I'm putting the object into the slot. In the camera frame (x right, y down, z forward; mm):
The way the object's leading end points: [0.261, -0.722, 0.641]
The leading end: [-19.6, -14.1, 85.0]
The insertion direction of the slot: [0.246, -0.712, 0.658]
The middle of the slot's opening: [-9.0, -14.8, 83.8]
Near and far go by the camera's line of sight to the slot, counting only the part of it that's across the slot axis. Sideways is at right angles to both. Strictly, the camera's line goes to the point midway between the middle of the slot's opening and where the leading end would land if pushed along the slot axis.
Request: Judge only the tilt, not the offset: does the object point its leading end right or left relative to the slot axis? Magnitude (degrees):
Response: 0 degrees
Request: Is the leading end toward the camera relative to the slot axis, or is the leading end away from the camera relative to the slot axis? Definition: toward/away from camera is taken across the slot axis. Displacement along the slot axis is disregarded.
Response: away
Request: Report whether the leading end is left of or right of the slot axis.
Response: left
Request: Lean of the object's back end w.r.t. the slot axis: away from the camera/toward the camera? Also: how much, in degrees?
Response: 1 degree away
